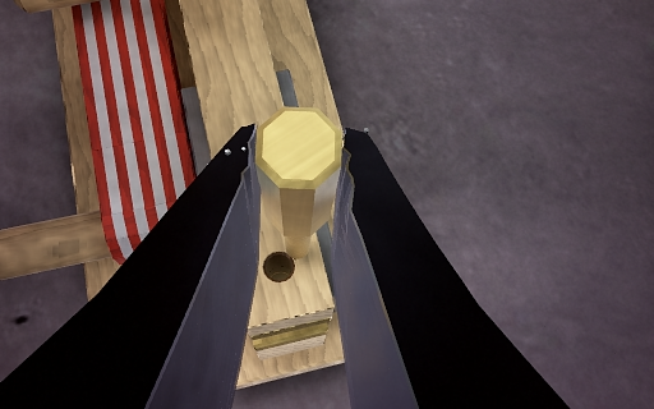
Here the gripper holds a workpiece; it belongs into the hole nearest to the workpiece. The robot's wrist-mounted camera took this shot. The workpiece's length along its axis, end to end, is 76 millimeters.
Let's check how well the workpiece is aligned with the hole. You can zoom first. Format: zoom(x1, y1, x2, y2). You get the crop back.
zoom(230, 170, 360, 300)
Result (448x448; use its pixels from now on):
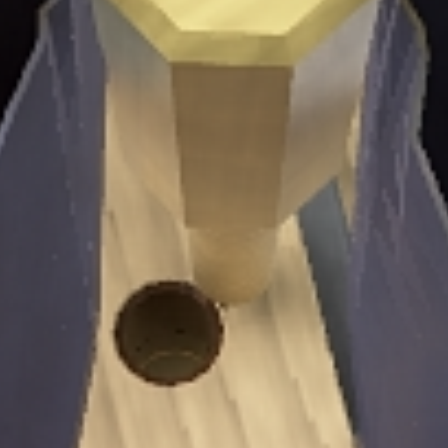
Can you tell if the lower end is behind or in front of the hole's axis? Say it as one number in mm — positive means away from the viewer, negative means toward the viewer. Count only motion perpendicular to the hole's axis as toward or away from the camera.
4.4
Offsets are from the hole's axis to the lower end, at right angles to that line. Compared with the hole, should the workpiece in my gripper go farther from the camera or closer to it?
It should go closer to the camera.
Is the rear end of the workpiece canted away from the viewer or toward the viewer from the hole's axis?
Toward
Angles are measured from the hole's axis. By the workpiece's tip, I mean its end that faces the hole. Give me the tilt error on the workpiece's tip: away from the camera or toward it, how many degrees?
Away from the camera, 6°
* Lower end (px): (232, 267)
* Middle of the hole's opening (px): (169, 332)
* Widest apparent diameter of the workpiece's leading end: 84 px
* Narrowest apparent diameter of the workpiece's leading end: 82 px
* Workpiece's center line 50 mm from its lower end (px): (234, 87)
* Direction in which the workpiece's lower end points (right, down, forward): [-0.05, 0.24, 0.97]
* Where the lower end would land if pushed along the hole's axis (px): (232, 270)
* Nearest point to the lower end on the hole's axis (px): (168, 329)
